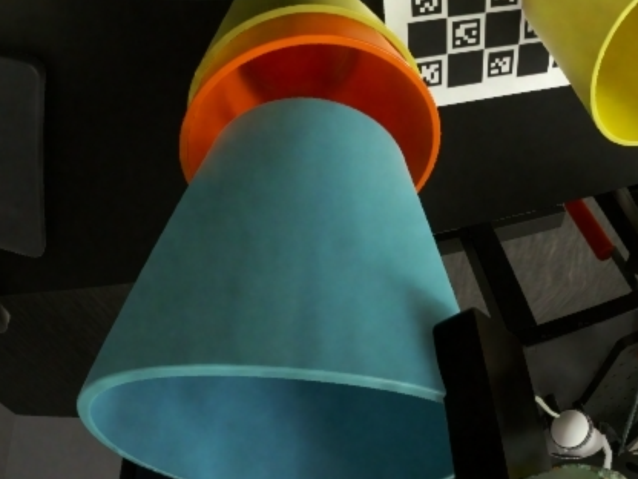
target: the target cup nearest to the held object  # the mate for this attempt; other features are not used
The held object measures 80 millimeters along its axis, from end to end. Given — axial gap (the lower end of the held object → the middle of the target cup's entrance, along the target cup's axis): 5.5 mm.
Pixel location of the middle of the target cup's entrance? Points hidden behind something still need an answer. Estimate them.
[312, 157]
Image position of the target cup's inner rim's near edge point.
[297, 44]
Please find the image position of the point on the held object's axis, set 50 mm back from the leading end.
[294, 329]
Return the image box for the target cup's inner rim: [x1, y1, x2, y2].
[188, 46, 432, 240]
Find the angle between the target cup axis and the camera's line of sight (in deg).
39°
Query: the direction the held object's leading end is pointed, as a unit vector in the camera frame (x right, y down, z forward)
[0.02, -0.60, 0.80]
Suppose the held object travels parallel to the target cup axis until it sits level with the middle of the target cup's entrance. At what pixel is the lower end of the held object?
[304, 168]
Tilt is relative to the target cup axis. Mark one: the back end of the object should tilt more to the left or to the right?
right
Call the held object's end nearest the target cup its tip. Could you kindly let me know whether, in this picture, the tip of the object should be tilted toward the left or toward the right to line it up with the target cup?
The tip should be tilted toward the left.
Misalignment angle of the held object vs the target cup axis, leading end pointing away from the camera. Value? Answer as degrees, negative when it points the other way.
+2
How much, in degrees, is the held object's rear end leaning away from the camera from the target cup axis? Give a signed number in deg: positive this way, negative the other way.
-2
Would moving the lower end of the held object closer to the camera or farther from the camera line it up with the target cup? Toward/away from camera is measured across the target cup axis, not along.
closer
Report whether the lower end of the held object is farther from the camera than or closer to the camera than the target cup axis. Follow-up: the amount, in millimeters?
farther, 3.6 mm
